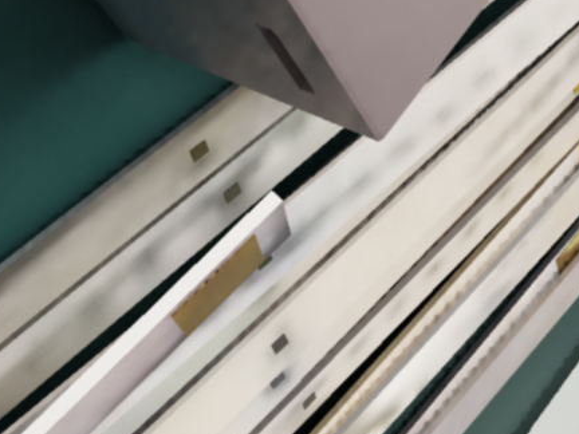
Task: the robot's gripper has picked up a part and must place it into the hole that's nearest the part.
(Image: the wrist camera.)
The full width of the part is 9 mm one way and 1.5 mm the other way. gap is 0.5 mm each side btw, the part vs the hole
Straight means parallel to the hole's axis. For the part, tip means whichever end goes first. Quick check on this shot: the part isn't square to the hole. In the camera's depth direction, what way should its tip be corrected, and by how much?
Away from the camera, 2°

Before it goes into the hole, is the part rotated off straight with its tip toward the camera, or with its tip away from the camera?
It's rotated with its tip toward the camera.

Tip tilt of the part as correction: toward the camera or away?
As correction, the tip should be tilted 2° away from the camera.

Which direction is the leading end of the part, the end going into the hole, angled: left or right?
right

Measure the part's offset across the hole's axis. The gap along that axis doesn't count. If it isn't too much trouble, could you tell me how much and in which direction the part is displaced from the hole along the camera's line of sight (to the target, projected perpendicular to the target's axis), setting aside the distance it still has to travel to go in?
8.0 mm toward the camera

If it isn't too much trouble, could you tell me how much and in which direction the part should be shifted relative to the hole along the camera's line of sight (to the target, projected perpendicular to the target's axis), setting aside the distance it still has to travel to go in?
8.0 mm away from the camera

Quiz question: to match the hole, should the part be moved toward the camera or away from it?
Away from it

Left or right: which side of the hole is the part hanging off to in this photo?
right

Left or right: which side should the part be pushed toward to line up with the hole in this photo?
left

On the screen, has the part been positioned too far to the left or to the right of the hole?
It has been positioned too far to the right.
